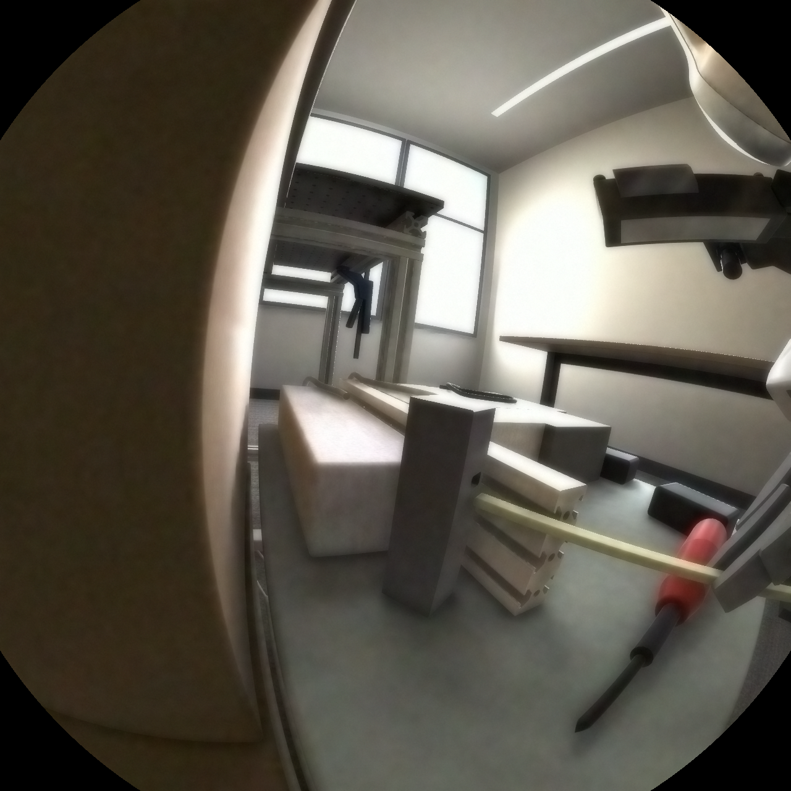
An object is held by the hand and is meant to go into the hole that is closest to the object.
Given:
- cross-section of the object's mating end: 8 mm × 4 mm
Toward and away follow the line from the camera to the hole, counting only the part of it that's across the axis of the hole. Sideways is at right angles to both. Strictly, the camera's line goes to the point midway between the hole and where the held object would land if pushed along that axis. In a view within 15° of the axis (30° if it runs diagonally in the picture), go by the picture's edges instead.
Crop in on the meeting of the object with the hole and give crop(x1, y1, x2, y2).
crop(420, 430, 530, 540)
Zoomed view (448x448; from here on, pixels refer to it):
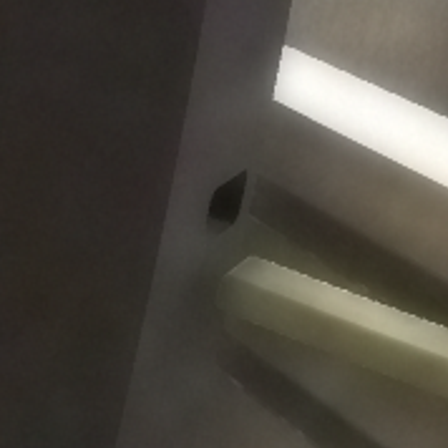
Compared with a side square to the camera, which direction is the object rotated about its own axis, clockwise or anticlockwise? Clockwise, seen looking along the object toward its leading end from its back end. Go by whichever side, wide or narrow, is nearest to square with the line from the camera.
Anticlockwise
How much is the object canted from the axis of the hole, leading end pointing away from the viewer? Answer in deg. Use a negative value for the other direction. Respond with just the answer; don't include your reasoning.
0
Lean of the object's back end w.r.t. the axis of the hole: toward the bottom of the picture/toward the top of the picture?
Down
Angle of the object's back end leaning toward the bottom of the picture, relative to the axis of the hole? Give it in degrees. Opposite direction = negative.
3
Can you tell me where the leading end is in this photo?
(230, 279)
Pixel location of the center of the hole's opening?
(225, 206)
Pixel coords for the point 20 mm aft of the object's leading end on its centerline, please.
(407, 347)
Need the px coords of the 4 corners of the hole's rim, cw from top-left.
(212, 190), (249, 166), (237, 221), (200, 248)
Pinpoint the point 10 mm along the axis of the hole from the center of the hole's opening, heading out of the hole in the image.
(314, 234)
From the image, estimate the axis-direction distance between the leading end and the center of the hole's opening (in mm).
2.8 mm
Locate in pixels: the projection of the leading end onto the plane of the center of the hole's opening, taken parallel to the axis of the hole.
(206, 271)
